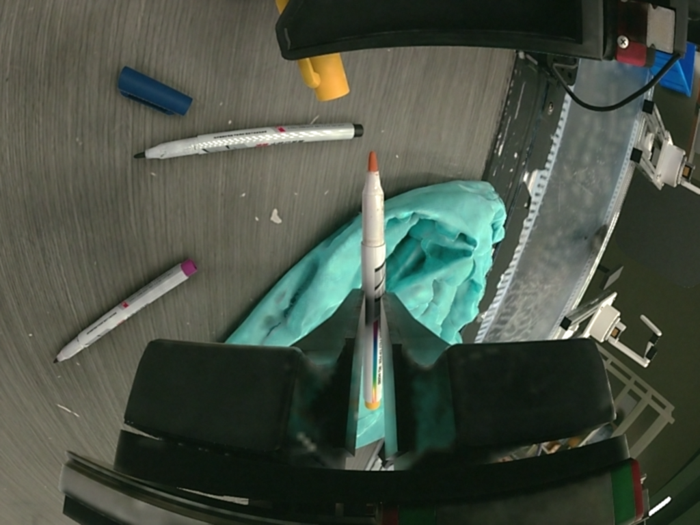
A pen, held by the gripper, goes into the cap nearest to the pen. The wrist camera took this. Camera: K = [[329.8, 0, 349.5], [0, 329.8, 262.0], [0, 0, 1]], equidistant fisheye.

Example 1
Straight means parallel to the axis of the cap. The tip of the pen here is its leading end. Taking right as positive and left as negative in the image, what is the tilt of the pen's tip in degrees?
13°

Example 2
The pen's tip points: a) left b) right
b

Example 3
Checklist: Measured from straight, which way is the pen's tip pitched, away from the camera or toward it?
The tip is pitched 15° away from the camera.

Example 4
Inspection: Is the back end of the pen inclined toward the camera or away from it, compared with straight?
The back end is inclined 15° toward the camera.

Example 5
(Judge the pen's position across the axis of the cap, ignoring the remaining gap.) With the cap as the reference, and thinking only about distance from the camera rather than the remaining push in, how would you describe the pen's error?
Further from the camera than the target

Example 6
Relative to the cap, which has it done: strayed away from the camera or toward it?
away

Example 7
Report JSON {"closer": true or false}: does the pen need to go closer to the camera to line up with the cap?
{"closer": true}

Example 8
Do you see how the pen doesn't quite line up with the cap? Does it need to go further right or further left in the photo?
It needs to go further left.

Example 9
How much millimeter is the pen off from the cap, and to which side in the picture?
7.7 mm to the right

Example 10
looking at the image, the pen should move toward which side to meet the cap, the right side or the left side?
the left side
